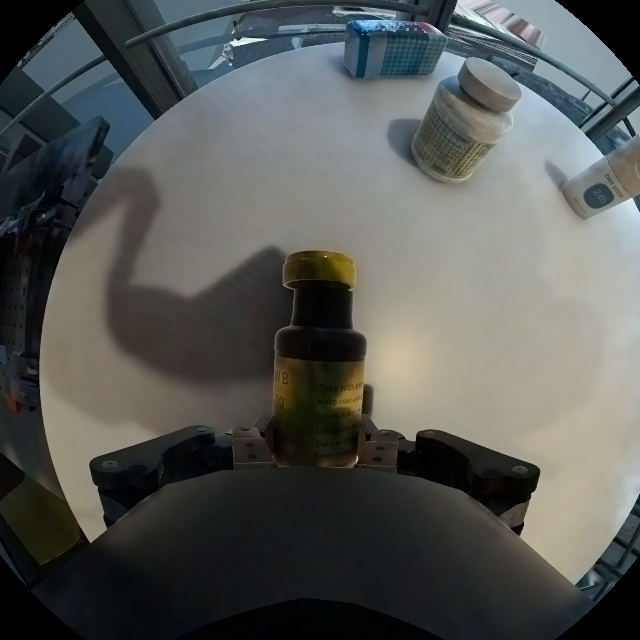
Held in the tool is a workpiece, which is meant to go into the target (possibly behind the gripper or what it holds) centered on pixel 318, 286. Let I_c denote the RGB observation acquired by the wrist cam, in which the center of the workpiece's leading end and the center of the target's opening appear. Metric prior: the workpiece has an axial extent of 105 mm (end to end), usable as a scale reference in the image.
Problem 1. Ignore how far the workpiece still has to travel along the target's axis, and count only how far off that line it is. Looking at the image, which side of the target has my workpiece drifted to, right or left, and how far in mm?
Right, 3.0 mm
